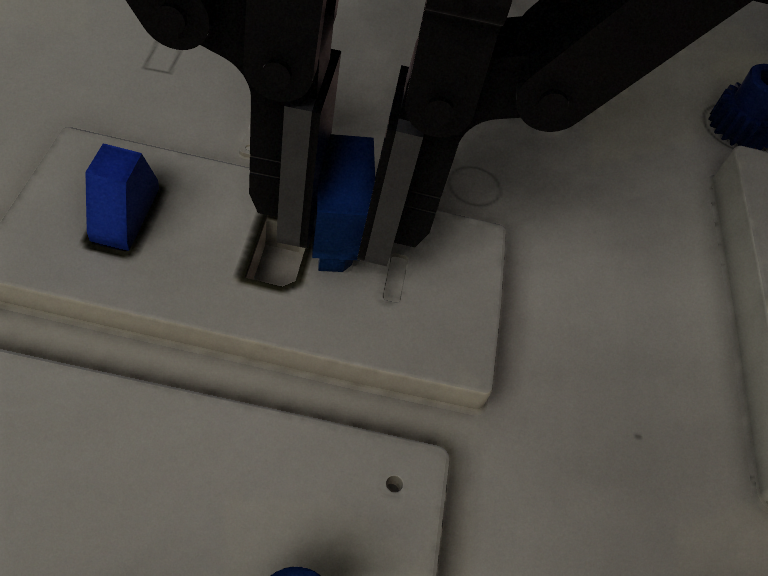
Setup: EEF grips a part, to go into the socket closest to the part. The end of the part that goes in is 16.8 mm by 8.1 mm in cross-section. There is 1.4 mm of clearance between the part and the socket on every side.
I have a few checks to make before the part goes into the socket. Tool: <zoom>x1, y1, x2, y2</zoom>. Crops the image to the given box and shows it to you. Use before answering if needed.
<zoom>180, 80, 470, 370</zoom>
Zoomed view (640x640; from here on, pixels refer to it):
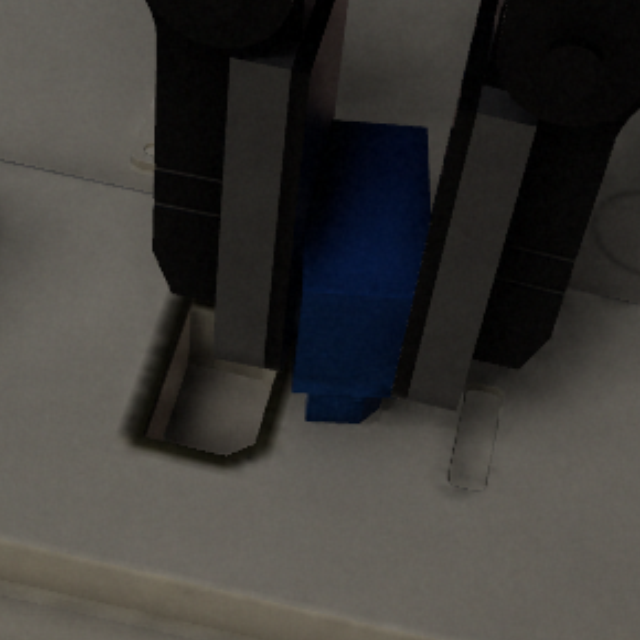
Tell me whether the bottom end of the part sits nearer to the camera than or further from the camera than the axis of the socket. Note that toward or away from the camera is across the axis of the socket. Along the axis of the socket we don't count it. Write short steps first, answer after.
Lower end at (342, 357), socket at (219, 375)
Gap along the axis ≈ 1.5 mm
Pushed straight in, it lands at (341, 366)
Its miss has a component of 22.0 px further from the camera
Scale that way ≈ 7.18 px/mm
Offset = 22.0 / 7.18 = 3.1 mm
So: Further
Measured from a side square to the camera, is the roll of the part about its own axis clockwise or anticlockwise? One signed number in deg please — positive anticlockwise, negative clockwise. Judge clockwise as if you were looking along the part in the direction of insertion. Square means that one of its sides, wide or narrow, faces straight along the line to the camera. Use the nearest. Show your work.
Across its lower end, its midline runs from (306, 355) to (379, 359)
Square to the camera, that would run from (306, 351) to (379, 363)
So it's rolled about 7° anticlockwise
So: +7
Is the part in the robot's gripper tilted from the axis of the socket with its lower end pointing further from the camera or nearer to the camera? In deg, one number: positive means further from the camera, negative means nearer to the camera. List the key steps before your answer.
Lower end at (342, 357)
20 mm back along its center line: (361, 245)
If it were straight, that would be at (362, 229)
The difference has a component of 15.4 px nearer to the camera
At about 7.39 px/mm, that's 15.4 / 7.39 = 2.1 mm
Its top leans asin(2.1 / 20) = 6° that way, so its lower end points further from the camera
So: +6
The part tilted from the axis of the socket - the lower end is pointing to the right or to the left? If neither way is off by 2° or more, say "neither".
neither
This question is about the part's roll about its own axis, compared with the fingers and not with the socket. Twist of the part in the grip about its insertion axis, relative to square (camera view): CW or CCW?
CCW
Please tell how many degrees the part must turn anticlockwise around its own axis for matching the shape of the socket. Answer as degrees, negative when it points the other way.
-12
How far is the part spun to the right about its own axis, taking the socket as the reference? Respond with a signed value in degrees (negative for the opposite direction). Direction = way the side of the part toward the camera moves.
+12
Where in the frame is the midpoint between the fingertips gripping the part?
(360, 274)
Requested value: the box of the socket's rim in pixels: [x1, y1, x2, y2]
[146, 297, 285, 450]
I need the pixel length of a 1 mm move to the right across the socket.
9.4
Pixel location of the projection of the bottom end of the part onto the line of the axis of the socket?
(219, 366)
